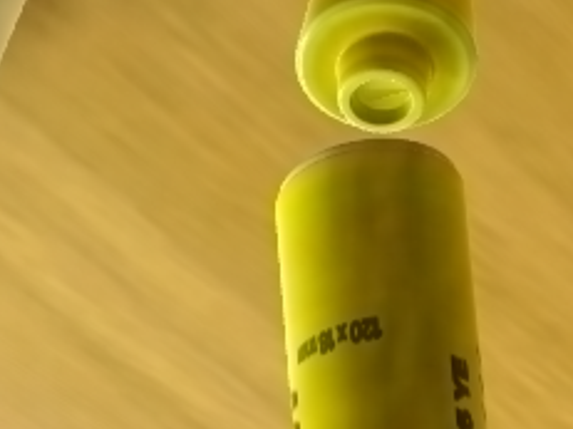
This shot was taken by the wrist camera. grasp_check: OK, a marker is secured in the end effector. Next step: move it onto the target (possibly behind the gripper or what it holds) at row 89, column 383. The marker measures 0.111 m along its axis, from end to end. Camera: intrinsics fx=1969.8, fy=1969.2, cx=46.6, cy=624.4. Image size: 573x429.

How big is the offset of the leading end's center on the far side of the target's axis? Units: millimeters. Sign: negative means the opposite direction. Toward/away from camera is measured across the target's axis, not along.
-1.9

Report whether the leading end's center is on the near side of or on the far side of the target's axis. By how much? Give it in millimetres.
near side, 1.9 mm

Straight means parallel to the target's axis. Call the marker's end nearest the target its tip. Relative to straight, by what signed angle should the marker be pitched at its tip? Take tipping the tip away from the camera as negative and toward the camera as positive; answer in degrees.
-11.1°

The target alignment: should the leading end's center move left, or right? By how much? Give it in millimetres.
right, 0.5 mm

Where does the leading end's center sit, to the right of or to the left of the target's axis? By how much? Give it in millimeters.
left, 0.5 mm

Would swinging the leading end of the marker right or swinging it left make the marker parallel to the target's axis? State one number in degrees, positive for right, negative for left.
9.1

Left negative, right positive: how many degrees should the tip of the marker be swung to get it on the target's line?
9.1°

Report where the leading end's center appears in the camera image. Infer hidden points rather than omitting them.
(368, 187)

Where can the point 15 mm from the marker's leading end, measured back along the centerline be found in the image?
(380, 322)

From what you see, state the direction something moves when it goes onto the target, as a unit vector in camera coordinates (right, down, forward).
[0.16, -0.85, 0.50]

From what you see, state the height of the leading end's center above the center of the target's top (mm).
15.3 mm

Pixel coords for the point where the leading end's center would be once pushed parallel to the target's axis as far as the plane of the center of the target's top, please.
(379, 75)

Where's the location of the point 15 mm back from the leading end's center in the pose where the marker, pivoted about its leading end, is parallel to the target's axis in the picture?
(356, 305)
